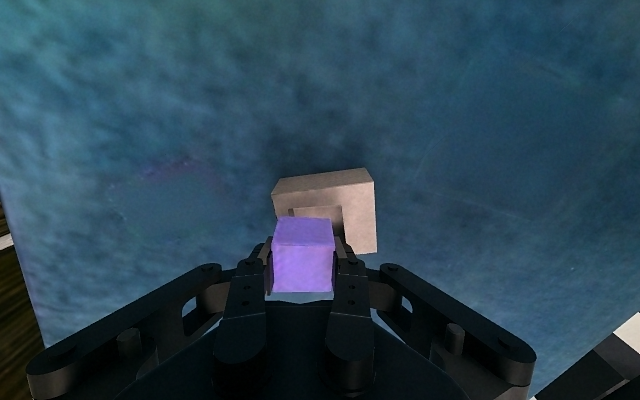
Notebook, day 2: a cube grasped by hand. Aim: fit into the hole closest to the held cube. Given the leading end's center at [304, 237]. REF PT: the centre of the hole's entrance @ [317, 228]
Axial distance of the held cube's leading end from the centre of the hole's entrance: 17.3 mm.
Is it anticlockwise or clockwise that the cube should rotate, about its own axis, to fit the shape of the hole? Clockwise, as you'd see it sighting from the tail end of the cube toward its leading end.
anticlockwise

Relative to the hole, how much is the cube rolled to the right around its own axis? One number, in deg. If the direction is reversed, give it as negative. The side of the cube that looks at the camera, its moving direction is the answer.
10

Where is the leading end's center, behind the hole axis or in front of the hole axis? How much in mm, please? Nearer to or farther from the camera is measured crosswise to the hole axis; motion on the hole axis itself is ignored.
in front, 1.9 mm

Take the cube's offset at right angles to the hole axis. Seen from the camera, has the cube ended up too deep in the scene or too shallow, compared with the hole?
Too shallow

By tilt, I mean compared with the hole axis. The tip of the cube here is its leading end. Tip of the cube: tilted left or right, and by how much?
Left by 4°

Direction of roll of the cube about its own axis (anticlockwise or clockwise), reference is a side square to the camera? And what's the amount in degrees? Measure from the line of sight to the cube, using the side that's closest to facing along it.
anticlockwise, 1 degree
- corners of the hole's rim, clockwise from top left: [286, 209], [341, 202], [346, 247], [296, 252]
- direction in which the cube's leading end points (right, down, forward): [-0.04, -0.40, 0.91]
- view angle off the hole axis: 31 degrees
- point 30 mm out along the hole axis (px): [316, 251]
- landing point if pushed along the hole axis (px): [306, 225]
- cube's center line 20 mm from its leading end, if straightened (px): [301, 254]
